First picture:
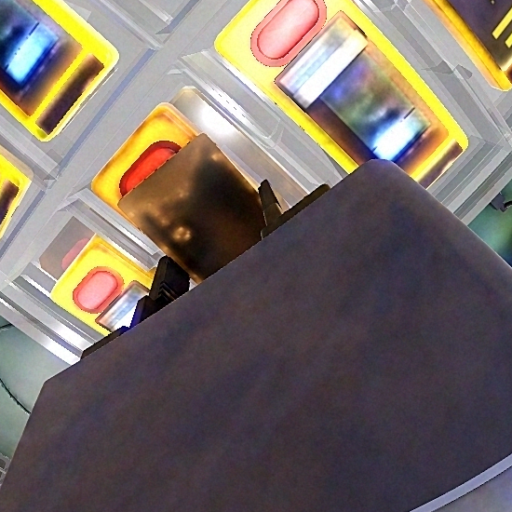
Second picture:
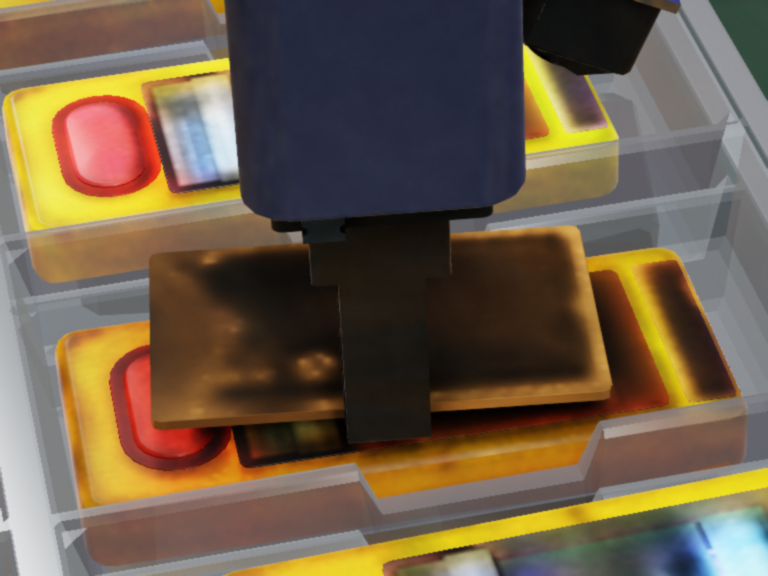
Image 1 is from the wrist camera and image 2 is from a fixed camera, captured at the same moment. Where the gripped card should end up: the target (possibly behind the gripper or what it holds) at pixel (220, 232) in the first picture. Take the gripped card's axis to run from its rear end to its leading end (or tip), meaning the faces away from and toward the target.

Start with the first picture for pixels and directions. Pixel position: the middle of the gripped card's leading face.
(219, 233)
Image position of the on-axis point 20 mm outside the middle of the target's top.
(219, 254)
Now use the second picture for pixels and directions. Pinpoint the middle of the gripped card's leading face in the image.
(373, 328)
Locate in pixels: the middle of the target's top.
(394, 370)
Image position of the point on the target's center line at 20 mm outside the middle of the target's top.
(390, 288)
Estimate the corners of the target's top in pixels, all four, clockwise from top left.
(52, 328), (675, 240), (754, 413), (82, 514)
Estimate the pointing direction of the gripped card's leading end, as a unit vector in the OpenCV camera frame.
[0.03, 0.81, 0.59]
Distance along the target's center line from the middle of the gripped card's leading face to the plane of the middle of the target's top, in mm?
8.6 mm
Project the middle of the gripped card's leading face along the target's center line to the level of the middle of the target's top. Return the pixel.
(375, 362)
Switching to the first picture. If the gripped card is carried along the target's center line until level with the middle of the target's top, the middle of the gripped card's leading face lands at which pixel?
(220, 224)
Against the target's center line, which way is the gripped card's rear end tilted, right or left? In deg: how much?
Right, 1 degree
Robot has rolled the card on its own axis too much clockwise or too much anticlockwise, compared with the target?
clockwise
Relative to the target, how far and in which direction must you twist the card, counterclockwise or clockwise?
Twist it 7° counterclockwise.
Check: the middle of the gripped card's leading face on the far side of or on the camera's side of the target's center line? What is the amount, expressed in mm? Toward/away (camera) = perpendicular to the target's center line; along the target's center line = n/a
Camera's side, 4.5 mm
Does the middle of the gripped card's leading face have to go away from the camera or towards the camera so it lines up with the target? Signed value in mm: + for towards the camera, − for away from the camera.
-4.5
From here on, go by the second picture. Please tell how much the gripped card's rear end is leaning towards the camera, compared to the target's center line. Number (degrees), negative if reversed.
-1
